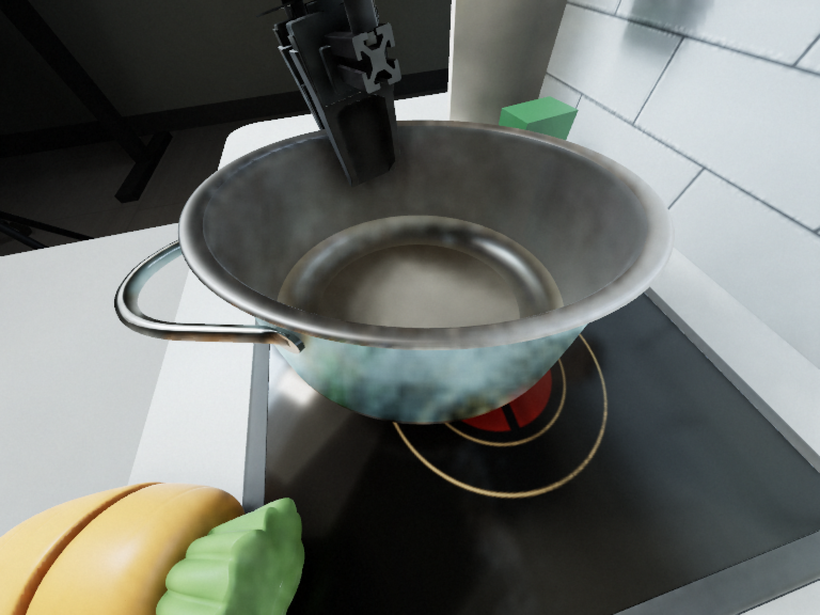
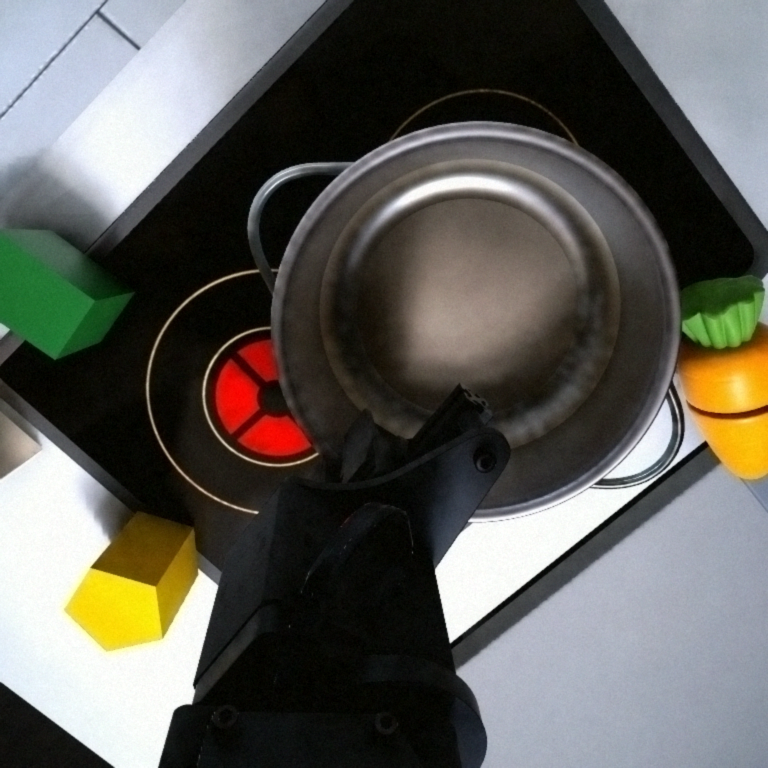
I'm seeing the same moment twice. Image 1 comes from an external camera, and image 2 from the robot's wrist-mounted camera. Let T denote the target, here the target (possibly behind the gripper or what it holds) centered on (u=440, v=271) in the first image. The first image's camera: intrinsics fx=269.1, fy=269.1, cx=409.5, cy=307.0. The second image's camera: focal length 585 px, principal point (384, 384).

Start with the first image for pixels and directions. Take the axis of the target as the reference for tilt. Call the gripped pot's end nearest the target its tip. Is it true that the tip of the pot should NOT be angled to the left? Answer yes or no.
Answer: yes

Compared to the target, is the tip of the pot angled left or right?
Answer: Left.

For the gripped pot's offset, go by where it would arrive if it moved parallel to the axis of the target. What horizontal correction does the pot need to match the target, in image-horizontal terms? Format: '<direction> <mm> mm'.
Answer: right 10.5 mm

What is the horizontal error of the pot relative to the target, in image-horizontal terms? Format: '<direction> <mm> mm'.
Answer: left 10.5 mm

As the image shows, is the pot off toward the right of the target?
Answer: No

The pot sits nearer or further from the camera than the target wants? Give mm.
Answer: Nearer, 30.9 mm.

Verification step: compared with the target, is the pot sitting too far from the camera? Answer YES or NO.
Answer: NO

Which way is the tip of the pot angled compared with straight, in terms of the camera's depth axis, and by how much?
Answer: Toward the camera, 9°
